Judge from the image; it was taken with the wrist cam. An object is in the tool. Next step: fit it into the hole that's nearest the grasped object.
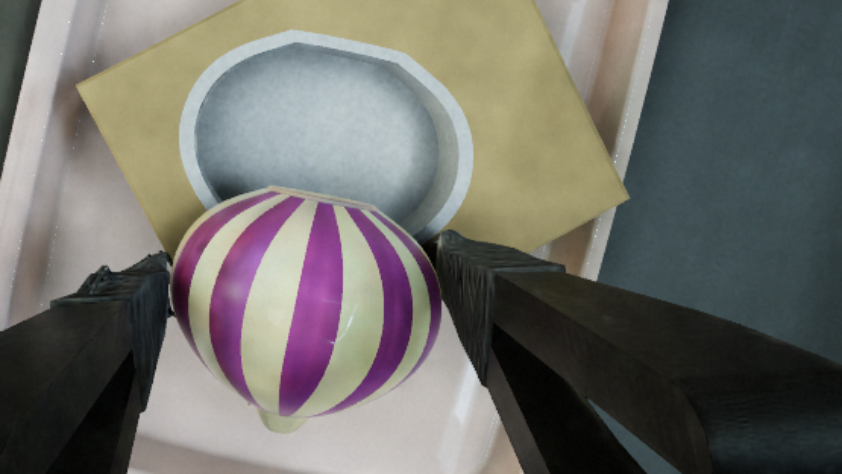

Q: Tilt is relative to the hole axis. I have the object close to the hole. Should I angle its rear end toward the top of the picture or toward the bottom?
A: Bottom
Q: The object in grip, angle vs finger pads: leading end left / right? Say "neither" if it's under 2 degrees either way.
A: neither
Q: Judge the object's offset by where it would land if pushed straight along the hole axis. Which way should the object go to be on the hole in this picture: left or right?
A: right
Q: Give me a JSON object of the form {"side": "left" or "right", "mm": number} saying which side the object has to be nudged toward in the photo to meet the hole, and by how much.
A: {"side": "right", "mm": 5}
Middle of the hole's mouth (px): [327, 154]
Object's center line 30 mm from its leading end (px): [315, 330]
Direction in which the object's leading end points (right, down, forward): [-0.02, 0.00, 1.00]
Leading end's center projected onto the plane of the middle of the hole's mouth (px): [301, 291]
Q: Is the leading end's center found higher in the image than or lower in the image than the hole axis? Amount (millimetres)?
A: Lower, 30 mm
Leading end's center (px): [303, 294]
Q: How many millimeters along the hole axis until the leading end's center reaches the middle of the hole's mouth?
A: Can't tell exactly when looking along the axis: roughly 0 to 6 mm. A look from the side would settle it.
